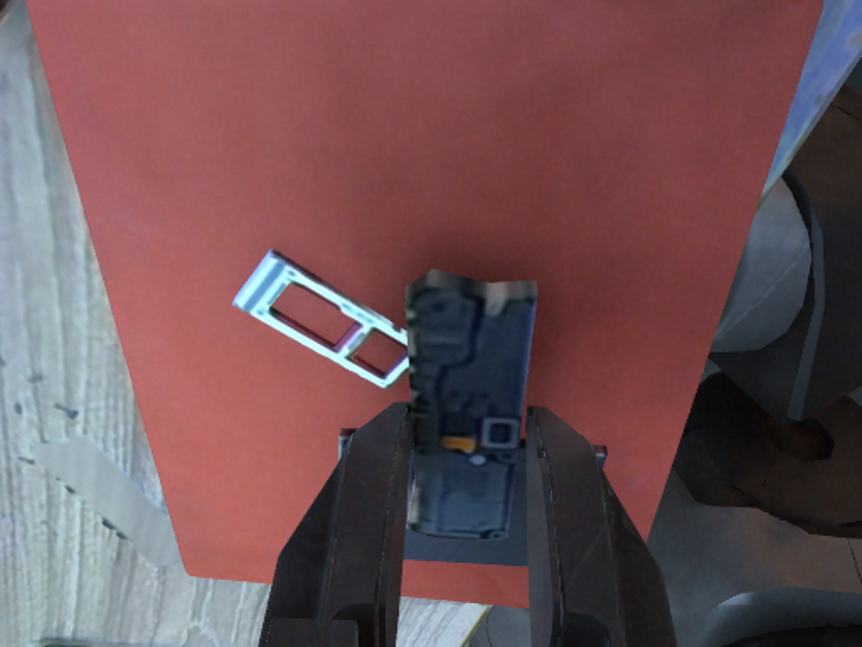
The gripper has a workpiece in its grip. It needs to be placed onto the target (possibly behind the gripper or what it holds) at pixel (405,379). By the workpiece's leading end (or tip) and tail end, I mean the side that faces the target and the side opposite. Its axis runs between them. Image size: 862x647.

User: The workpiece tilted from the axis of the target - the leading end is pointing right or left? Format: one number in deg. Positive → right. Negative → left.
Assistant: -1

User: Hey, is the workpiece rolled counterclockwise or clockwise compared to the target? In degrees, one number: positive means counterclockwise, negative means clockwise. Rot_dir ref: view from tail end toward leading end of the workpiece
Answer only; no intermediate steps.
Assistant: 1

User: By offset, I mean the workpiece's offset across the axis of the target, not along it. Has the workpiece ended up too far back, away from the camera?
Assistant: No

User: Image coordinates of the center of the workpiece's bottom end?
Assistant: (463, 417)

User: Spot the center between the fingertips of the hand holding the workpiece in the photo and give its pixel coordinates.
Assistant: (469, 414)

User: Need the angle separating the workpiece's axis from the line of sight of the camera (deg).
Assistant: 47°

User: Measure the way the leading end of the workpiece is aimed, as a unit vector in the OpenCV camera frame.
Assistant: [0.05, -0.64, 0.76]

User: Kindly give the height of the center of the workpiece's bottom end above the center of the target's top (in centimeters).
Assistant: 1.41 cm

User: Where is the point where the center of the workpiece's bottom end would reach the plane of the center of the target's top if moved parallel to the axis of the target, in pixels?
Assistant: (466, 365)
